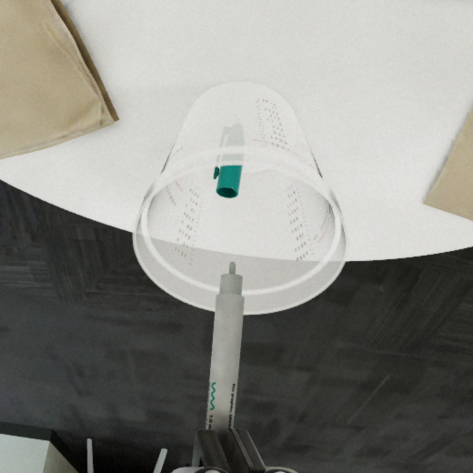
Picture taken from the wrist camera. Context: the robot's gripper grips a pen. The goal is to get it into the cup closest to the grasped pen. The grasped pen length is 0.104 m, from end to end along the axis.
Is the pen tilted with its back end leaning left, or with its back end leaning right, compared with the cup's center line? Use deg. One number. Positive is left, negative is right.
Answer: 2
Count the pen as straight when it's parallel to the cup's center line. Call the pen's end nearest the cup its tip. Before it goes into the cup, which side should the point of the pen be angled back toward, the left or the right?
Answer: It should be angled back toward the left.
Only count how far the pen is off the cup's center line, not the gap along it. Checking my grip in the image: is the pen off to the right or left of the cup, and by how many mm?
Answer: Left, 3.1 mm
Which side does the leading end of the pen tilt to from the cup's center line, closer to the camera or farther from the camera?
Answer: Closer
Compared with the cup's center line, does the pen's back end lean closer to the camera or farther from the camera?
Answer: Farther
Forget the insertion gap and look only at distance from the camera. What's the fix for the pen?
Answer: Move it away from the camera.
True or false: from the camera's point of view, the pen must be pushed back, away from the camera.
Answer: True
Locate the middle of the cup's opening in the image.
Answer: [240, 251]
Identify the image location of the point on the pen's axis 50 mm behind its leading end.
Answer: [223, 380]
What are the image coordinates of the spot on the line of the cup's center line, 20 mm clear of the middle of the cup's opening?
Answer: [239, 286]
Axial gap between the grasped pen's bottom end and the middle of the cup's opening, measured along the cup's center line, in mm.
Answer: 8.6 mm
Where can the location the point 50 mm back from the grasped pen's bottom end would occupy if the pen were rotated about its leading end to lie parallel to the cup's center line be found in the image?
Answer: [227, 365]
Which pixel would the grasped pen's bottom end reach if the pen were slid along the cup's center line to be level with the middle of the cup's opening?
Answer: [233, 247]
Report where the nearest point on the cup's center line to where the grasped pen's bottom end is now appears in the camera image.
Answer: [240, 266]
